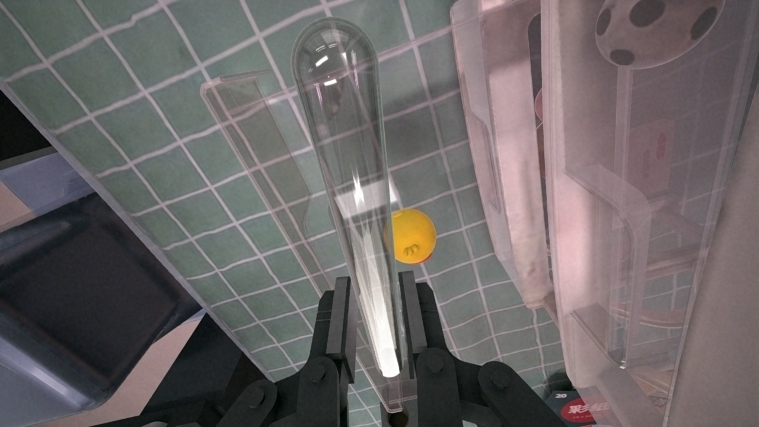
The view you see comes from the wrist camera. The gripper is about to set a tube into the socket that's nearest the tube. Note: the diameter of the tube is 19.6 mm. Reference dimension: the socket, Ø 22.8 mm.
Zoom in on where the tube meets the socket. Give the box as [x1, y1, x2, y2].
[360, 227, 560, 427]
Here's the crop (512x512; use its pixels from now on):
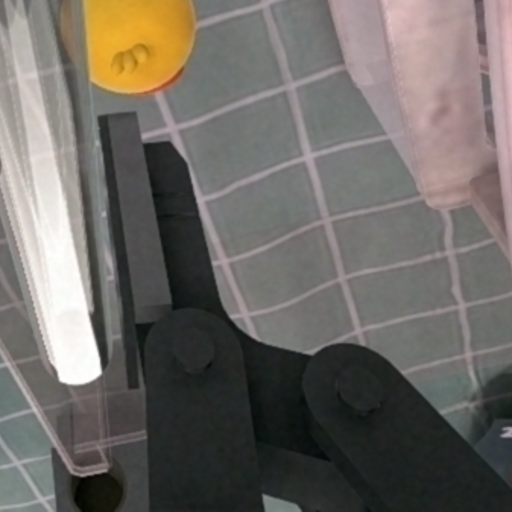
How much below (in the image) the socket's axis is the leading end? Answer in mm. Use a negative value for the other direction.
11.5
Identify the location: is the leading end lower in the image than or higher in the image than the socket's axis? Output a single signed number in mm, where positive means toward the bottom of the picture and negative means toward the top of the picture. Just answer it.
11.5
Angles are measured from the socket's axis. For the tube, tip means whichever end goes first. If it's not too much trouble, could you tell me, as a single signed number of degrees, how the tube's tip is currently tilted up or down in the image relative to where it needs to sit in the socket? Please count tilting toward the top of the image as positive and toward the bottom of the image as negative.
+3°
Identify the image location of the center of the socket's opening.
[97, 485]
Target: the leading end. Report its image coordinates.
[76, 345]
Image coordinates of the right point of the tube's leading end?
[113, 344]
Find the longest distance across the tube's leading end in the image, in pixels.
80 px
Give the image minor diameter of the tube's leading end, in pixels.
75 px
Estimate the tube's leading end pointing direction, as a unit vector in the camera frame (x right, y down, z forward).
[0.09, 0.70, 0.71]
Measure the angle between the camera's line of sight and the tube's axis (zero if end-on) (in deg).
18 deg
